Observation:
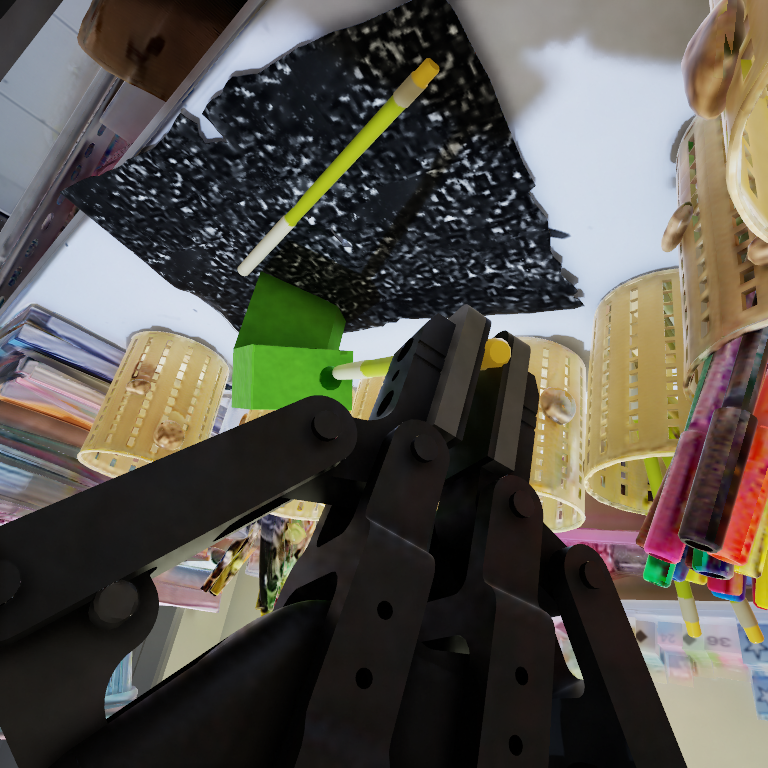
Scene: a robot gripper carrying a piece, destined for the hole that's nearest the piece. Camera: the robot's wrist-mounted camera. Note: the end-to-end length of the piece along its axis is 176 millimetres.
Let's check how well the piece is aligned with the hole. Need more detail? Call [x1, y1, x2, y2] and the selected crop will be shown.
[290, 300, 390, 400]
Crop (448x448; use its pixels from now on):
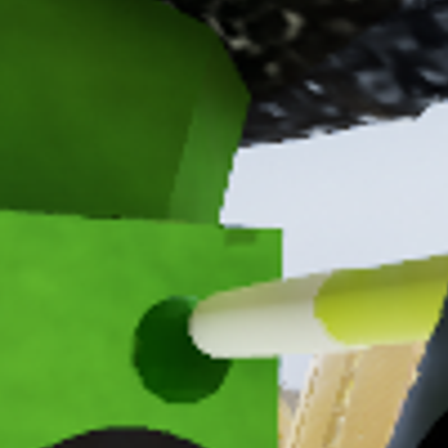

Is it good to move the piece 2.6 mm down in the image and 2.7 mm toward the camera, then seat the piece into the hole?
Not yet. Tilt the piece's back end 13 deg away from the camera, pivoting on its leading end. Then make that move, and slide it straight in.

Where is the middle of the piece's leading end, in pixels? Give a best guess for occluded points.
(218, 325)

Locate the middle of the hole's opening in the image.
(182, 350)

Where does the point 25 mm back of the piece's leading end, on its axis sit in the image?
(265, 319)

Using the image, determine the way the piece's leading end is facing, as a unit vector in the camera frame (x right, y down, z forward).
[-0.28, 0.01, 0.96]

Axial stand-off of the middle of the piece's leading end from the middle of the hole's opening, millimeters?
4.4 mm

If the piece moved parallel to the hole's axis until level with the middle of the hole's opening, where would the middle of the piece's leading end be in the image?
(202, 326)
